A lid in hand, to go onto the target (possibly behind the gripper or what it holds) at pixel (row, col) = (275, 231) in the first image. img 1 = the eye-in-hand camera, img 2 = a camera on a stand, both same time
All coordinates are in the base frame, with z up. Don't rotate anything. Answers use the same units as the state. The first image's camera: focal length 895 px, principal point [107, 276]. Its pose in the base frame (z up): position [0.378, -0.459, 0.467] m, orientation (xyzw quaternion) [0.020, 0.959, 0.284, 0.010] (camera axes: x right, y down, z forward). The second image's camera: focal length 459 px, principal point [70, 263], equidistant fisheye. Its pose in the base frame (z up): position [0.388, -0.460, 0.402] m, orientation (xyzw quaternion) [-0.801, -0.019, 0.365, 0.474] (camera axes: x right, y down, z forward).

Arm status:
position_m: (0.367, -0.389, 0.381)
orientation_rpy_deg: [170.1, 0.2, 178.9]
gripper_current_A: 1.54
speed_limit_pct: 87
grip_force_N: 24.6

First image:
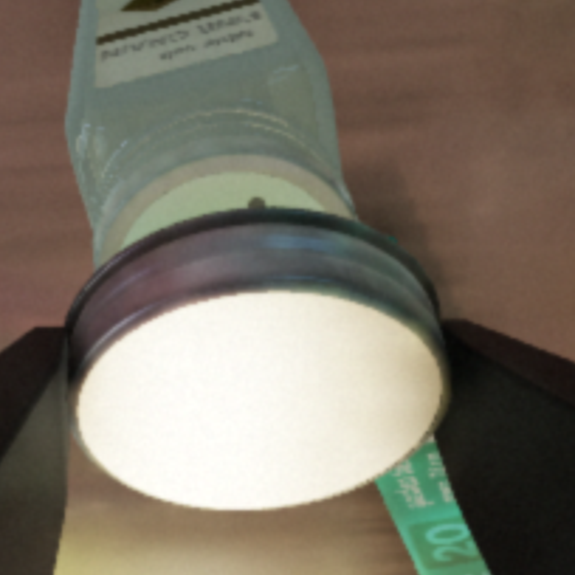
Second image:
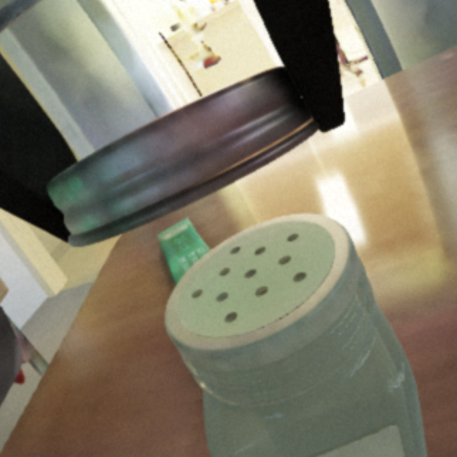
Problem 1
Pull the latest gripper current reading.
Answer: 1.54 A

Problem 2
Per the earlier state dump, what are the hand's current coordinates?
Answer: (0.367, -0.389, 0.381)
